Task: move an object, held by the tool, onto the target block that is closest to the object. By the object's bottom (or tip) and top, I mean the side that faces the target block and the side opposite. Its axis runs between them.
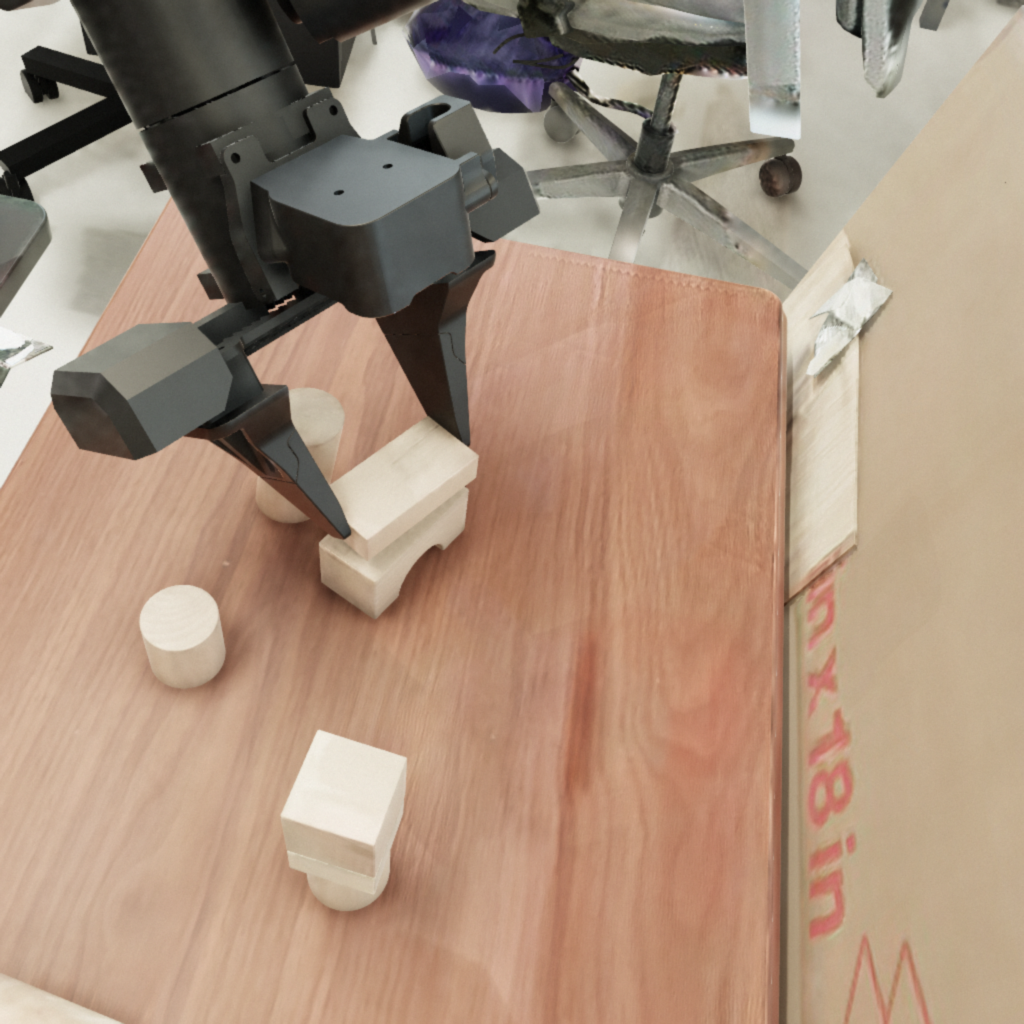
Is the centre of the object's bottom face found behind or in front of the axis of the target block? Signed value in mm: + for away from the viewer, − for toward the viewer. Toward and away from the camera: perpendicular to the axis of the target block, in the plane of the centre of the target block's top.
-0.1
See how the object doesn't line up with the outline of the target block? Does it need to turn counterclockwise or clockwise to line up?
counterclockwise
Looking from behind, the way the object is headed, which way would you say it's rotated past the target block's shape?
Clockwise.
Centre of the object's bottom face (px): [398, 497]
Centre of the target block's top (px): [396, 514]
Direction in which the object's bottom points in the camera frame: [-0.09, 0.60, 0.79]
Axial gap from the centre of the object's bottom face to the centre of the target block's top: 11.8 mm
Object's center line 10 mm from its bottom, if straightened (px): [398, 481]
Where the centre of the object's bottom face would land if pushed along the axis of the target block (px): [397, 514]
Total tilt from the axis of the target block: 0.6 degrees
